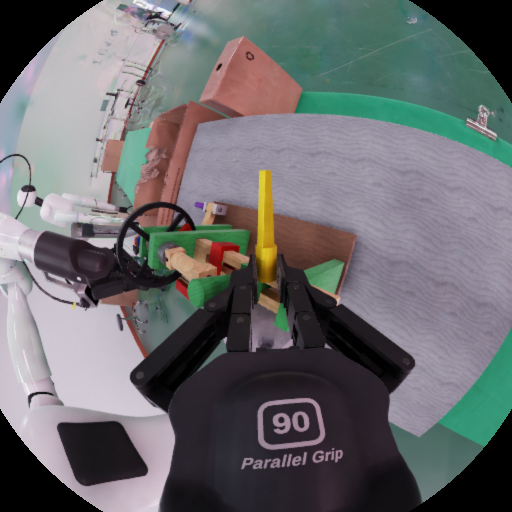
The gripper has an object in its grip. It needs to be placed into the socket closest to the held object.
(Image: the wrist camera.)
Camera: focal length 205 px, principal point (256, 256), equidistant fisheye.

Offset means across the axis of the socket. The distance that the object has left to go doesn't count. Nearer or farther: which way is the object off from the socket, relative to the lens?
Farther
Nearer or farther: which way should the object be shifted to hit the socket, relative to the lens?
Nearer
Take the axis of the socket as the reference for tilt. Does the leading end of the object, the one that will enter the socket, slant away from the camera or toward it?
toward
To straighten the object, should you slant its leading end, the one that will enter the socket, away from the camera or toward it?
away
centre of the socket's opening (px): (265, 342)
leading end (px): (266, 278)
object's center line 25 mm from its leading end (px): (266, 249)
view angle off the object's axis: 65°
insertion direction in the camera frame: [0.03, 0.87, 0.49]
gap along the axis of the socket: 81.2 mm
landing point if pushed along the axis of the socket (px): (266, 340)
